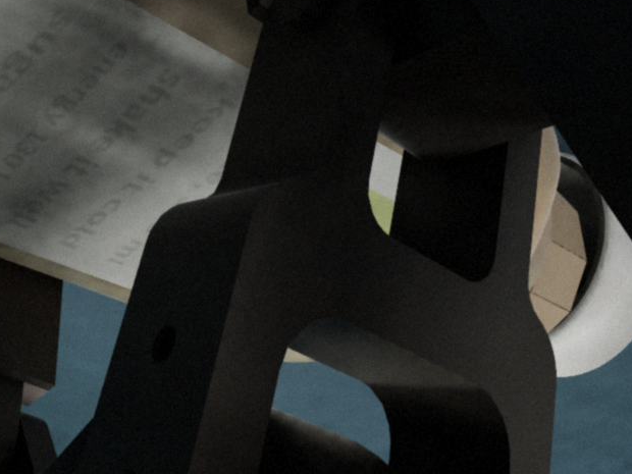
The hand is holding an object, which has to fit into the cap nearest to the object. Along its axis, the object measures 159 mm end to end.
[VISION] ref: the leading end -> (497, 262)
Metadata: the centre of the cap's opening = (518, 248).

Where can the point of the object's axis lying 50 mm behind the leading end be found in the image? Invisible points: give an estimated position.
(314, 166)
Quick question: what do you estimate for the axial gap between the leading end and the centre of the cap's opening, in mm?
5.4 mm
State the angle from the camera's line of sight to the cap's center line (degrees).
49 degrees
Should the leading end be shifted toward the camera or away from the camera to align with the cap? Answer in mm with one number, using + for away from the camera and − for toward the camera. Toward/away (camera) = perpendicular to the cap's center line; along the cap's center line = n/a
+3.0
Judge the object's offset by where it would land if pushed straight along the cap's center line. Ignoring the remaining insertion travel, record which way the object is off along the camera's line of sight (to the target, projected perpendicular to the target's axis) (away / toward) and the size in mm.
Toward, 3.0 mm
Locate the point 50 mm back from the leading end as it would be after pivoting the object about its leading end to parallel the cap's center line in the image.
(284, 154)
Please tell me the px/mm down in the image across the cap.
5.2
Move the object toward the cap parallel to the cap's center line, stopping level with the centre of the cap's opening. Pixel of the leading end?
(518, 272)
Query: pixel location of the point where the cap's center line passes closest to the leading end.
(498, 237)
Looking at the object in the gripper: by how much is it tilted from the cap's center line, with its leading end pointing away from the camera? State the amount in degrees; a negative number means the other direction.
+11
